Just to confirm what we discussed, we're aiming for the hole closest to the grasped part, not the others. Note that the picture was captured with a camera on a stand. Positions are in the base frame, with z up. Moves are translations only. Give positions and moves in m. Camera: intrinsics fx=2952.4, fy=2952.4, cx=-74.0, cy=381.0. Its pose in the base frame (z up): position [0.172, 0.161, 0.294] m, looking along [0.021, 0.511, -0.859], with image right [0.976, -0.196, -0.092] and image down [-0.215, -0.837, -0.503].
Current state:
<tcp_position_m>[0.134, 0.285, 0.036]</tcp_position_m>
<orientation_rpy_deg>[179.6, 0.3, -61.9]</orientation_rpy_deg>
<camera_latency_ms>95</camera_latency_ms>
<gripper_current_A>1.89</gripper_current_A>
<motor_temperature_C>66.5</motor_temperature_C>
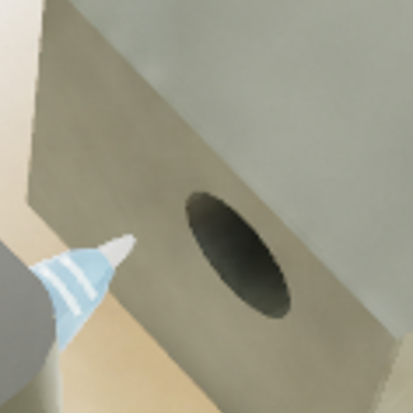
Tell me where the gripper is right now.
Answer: [0.134, 0.285, 0.036]
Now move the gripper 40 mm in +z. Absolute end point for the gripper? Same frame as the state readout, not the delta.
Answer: [0.134, 0.285, 0.076]
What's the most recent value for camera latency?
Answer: 95 ms
